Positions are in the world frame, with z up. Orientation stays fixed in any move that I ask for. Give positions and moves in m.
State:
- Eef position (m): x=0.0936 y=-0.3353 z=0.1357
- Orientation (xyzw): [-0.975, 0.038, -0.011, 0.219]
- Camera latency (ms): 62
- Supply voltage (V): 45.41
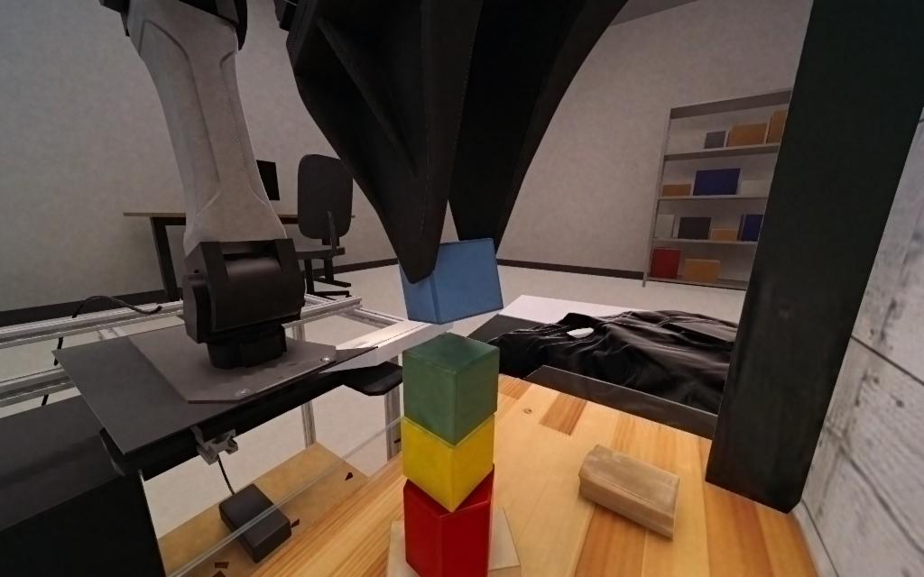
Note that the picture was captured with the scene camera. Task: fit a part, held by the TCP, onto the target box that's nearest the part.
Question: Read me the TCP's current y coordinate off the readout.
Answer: -0.3353

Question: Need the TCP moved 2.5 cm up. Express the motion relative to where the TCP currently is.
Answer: x=0.0000 y=0.0000 z=0.0250
